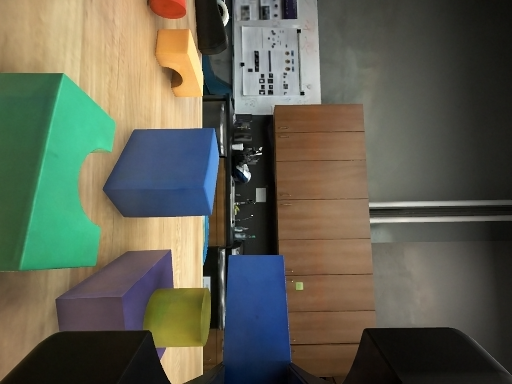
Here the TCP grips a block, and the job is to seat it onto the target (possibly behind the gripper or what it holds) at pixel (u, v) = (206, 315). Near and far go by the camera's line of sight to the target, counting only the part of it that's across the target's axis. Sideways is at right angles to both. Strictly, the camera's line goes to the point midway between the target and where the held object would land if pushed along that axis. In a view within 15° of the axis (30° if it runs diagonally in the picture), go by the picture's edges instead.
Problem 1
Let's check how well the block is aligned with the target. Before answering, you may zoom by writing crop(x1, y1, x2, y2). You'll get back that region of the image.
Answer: crop(100, 174, 310, 384)
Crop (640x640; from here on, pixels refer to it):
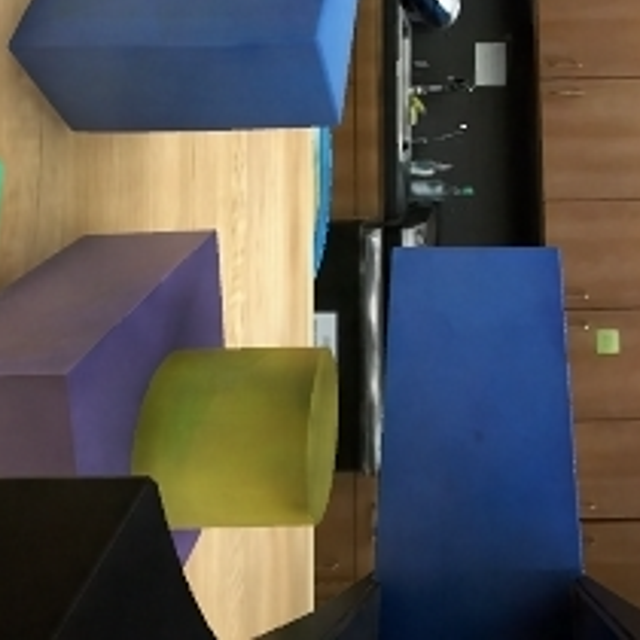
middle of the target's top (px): (324, 430)
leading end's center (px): (397, 455)
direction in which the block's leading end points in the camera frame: [-1.00, 0.00, -0.01]

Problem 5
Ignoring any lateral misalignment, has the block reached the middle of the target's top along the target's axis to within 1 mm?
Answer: no
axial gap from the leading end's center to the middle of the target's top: 18.2 mm
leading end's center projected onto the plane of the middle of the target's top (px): (318, 457)

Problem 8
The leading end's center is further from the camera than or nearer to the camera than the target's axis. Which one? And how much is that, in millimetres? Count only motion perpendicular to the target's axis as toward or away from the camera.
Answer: Hard to tell from this view: probably between 15.0 mm nearer and 1.0 mm further. I'd look again from closer, or from another side.

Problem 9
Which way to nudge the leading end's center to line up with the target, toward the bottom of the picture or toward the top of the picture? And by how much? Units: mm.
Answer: 5.6 mm up

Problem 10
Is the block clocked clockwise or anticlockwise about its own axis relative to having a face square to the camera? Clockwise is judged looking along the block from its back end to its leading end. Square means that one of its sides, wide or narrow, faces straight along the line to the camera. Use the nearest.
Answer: clockwise

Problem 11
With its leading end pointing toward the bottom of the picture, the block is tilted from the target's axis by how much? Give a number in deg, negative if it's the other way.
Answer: -1

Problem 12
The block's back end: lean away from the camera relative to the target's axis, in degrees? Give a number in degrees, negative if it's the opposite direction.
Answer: +1
